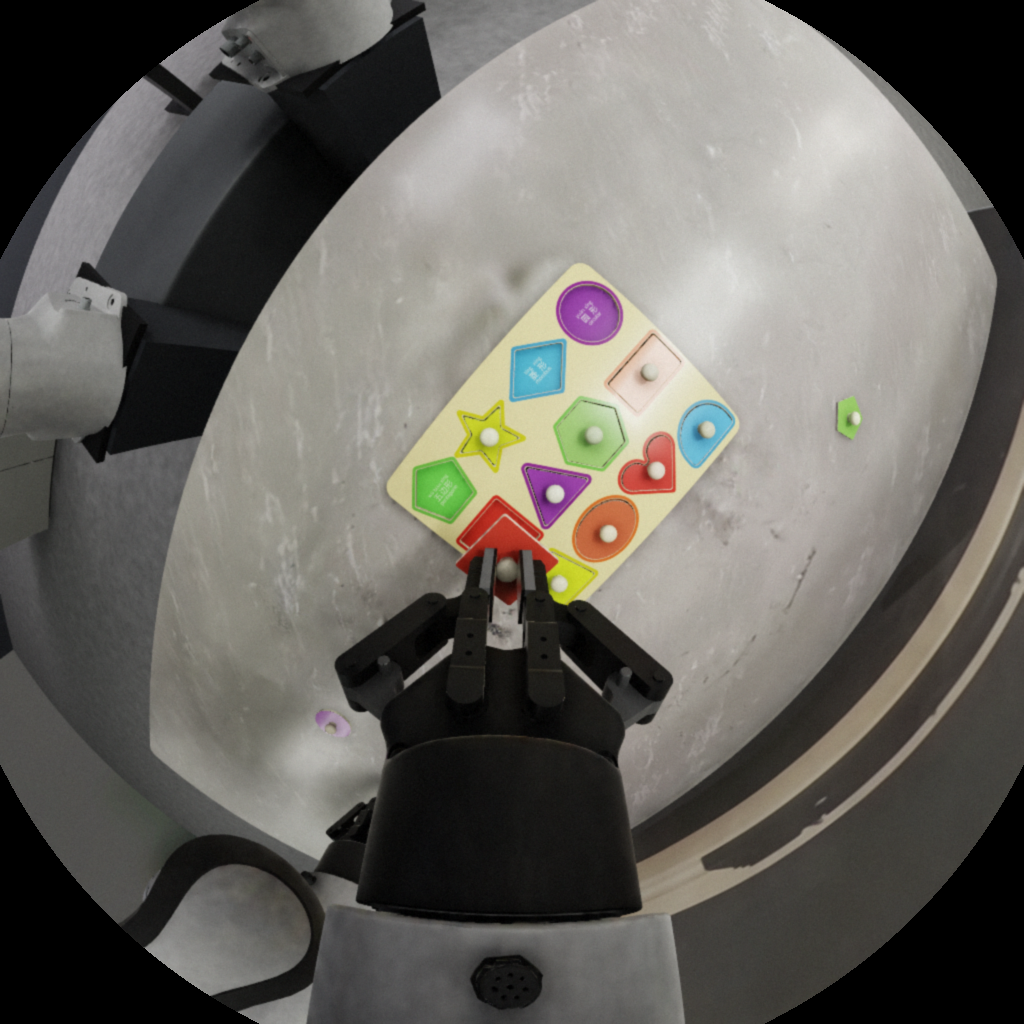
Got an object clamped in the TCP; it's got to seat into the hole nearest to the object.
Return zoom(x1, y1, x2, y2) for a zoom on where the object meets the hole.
zoom(350, 450, 580, 680)
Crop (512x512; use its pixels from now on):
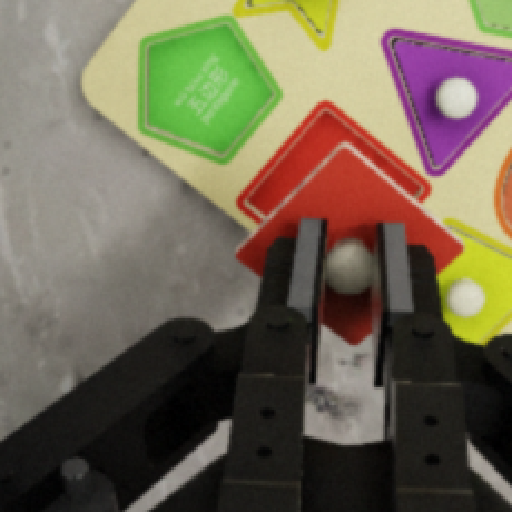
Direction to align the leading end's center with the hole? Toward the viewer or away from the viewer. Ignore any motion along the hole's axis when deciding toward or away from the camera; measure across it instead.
Away
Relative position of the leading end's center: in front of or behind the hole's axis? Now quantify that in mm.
In front, 11.6 mm
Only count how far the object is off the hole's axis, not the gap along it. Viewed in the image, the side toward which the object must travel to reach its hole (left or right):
Left
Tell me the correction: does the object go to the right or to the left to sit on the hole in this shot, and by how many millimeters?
To the left, 5.0 millimeters
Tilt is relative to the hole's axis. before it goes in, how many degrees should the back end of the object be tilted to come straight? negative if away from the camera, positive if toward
+7°
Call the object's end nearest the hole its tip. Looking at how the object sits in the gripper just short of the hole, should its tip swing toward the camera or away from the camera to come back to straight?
Its tip should swing 7° away from the camera.
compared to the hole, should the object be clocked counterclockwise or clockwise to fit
counterclockwise
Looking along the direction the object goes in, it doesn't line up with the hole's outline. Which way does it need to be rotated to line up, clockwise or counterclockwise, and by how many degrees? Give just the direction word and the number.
counterclockwise 2
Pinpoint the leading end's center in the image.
[349, 246]
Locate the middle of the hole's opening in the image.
[333, 196]
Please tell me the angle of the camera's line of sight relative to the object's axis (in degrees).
30°
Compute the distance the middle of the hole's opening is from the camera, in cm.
29.5 cm
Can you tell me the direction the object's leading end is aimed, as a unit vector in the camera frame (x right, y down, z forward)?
[0.00, -0.39, 0.92]
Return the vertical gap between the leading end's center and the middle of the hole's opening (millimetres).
71.3 mm
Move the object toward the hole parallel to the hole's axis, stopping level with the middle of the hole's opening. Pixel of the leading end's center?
[349, 163]
